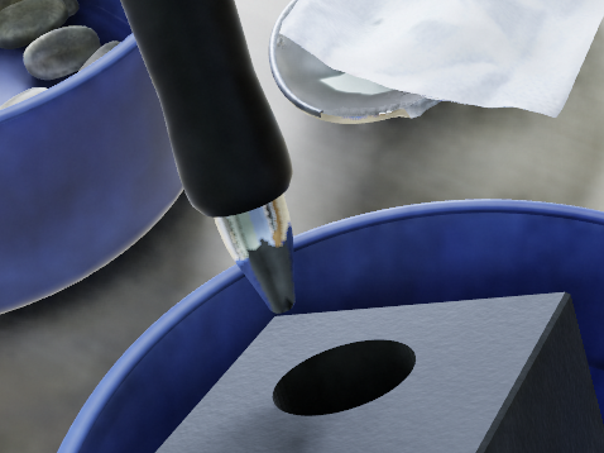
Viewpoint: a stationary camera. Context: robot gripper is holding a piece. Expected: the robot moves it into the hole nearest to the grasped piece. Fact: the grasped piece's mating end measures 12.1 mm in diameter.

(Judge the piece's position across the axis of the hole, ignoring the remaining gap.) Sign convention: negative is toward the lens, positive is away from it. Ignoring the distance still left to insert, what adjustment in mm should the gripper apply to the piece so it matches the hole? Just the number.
-1.4
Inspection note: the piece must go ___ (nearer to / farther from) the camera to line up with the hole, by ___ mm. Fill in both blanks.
Nearer to, 1.4 mm
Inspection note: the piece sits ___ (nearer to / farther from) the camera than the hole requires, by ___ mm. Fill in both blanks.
Farther from, 1.4 mm
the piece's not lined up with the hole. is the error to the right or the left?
to the left
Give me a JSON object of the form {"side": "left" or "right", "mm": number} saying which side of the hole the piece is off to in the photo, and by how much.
{"side": "left", "mm": 4.2}
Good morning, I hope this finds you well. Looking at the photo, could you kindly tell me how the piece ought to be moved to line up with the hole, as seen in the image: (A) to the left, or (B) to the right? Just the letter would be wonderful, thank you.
B
